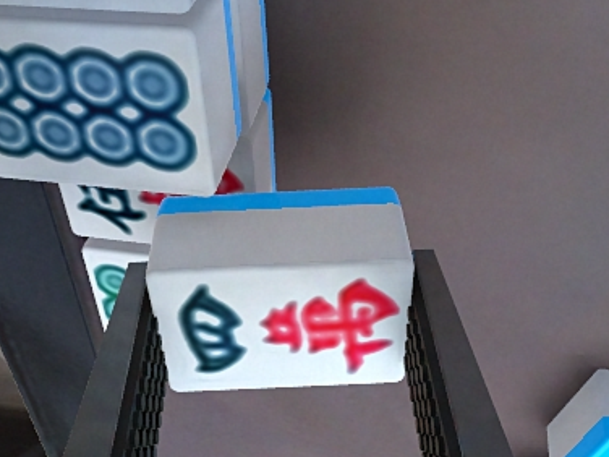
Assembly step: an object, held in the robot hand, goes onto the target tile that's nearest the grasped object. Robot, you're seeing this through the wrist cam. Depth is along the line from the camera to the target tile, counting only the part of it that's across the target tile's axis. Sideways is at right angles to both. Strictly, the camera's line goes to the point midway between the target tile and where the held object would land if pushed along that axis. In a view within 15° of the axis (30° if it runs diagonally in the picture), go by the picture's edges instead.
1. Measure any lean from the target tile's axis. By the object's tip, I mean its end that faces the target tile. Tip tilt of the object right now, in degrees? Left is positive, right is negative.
+11°
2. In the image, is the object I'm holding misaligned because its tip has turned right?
No
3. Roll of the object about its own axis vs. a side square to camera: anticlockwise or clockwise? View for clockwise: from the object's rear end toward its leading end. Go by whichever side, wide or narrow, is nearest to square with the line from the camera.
Anticlockwise
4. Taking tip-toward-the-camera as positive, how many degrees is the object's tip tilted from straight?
-6 degrees
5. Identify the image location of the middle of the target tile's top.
(153, 192)
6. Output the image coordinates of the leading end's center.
(281, 249)
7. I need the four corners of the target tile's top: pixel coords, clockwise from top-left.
(37, 120), (251, 139), (260, 259), (71, 237)
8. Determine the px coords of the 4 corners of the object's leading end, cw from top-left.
(160, 193), (395, 182), (387, 299), (182, 308)
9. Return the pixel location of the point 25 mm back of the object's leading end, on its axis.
(283, 332)
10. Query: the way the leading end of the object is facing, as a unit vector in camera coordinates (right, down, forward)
[-0.02, -0.63, 0.77]
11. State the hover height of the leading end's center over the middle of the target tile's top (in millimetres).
11.5 mm
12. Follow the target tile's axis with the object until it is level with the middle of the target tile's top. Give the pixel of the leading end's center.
(291, 217)
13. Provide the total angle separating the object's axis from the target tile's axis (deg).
13°
